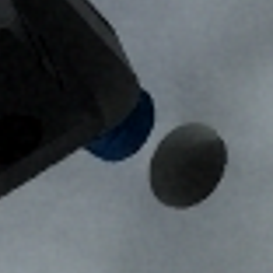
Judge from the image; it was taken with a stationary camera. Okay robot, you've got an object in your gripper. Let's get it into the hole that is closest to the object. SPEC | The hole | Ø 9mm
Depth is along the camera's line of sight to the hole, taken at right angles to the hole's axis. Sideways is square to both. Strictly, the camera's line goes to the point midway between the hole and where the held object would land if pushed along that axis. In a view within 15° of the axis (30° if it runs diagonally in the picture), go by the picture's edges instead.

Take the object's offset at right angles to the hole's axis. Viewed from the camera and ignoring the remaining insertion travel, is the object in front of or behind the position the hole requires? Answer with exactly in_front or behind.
behind
